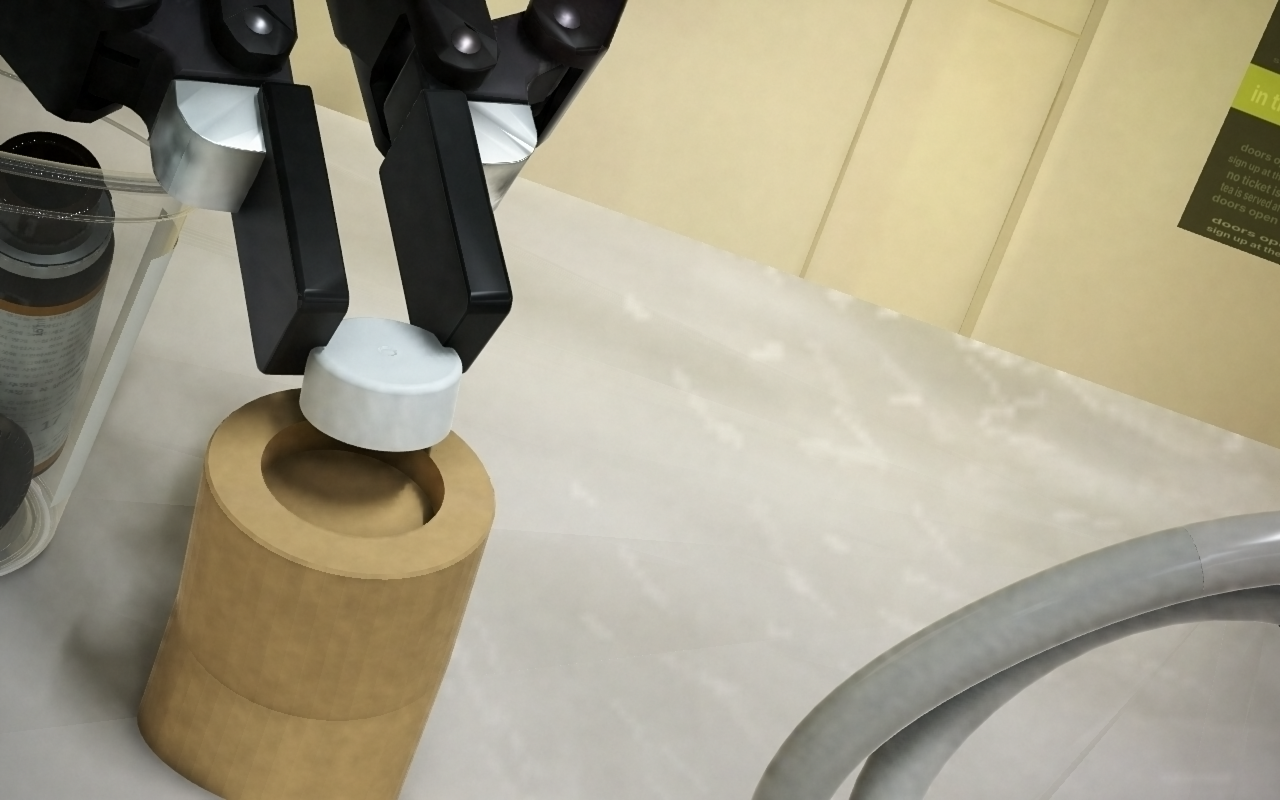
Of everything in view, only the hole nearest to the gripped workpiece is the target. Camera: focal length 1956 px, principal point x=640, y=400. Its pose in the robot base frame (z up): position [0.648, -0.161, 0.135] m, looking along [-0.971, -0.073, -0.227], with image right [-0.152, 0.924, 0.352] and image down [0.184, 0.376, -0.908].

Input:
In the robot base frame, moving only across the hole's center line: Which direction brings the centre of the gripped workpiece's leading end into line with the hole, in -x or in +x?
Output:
+x
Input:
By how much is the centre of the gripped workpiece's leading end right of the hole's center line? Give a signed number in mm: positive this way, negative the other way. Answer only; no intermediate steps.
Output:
0.8
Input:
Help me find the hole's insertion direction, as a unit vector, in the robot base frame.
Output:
[-0.36, 0.00, -0.93]
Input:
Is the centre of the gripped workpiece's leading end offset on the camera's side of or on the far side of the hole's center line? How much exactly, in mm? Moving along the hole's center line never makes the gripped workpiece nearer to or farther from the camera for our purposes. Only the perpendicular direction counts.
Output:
Far side, 8.4 mm
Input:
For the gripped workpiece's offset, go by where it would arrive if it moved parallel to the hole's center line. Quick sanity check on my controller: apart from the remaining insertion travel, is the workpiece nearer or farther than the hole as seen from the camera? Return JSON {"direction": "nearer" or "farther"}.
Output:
{"direction": "farther"}
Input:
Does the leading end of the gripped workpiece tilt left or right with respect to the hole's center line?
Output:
Right
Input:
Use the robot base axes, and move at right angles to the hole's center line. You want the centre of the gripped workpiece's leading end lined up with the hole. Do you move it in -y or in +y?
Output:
+y
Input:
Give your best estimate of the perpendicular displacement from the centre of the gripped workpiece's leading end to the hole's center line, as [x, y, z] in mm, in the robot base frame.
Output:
[7.8, 1.2, -3.0]
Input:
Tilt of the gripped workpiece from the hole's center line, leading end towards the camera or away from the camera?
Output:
Towards
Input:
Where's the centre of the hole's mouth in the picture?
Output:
x=353, y=475
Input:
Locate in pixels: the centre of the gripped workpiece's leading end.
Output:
x=376, y=412
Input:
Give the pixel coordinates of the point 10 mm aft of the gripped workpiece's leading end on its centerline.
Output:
x=387, y=350
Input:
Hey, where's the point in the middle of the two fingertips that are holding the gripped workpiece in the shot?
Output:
x=386, y=341
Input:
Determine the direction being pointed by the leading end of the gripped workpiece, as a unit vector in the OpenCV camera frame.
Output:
[-0.23, 0.87, 0.45]
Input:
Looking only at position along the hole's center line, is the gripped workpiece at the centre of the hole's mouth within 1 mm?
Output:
No
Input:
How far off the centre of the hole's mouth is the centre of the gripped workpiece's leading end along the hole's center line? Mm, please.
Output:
5.4 mm
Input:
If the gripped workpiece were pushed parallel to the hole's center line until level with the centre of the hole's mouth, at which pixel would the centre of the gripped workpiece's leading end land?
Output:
x=368, y=441
